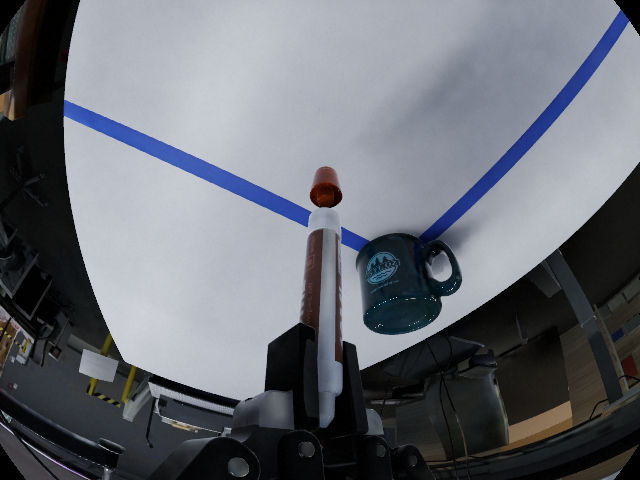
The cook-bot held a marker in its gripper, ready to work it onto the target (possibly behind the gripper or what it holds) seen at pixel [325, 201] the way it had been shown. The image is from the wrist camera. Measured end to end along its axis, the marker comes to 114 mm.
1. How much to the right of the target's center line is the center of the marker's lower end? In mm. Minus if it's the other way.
0
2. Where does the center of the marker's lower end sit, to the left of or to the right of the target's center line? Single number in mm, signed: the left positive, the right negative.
0
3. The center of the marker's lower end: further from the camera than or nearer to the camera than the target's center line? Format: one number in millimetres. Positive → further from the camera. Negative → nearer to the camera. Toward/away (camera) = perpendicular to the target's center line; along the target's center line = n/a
8
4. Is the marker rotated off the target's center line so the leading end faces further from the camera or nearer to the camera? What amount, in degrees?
Nearer, 1°
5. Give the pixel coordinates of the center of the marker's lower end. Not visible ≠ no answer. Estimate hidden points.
[324, 219]
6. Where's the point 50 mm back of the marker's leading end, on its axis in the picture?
[321, 296]
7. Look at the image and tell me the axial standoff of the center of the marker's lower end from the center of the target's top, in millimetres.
6 mm
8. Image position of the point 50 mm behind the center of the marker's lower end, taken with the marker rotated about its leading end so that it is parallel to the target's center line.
[323, 295]
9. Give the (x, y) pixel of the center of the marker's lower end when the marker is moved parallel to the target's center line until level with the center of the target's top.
[324, 213]
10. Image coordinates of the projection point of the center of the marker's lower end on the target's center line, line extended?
[325, 207]
